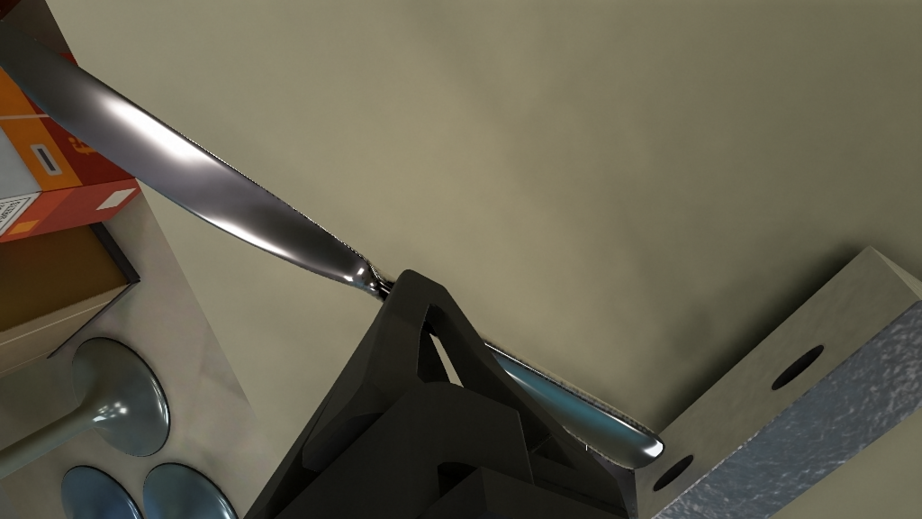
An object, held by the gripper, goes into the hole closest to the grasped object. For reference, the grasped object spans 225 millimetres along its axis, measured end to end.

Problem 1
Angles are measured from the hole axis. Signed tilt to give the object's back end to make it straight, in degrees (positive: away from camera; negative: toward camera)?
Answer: +12°
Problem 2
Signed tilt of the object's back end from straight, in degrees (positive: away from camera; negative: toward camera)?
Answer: -12°
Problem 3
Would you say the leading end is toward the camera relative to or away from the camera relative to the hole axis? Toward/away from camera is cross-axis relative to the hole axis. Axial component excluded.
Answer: Away
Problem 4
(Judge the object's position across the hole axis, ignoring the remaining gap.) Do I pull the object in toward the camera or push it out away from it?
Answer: Pull it in toward the camera, 5.5 mm.
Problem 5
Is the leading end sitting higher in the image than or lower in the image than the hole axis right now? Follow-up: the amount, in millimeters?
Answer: Higher, 0.2 mm
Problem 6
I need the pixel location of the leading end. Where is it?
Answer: (652, 460)
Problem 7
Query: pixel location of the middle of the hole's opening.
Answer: (672, 473)
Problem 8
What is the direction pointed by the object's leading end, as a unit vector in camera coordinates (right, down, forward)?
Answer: [0.79, 0.54, 0.30]
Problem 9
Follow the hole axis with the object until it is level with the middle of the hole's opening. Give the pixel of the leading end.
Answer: (665, 468)
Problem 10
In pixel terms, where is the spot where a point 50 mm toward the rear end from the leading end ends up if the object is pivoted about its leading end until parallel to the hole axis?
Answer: (530, 382)
